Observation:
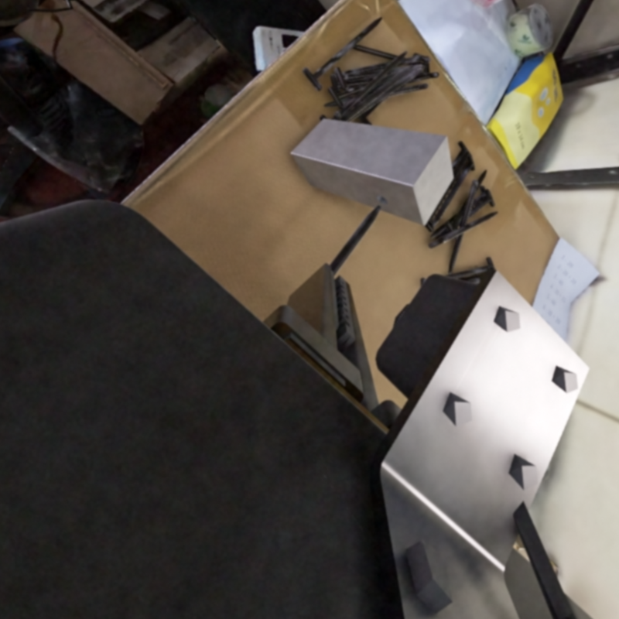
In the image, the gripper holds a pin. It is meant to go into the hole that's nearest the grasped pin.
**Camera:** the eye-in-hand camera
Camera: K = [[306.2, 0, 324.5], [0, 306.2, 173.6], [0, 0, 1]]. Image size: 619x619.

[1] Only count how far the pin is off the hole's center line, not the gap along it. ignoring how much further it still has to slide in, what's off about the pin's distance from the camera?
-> it's too close

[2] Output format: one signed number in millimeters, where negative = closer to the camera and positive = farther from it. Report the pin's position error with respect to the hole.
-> -4.2

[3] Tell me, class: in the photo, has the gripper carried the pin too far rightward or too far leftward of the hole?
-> It has carried it too far rightward.

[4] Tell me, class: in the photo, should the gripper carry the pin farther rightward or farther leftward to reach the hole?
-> It should carry it farther leftward.

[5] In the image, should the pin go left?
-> Yes
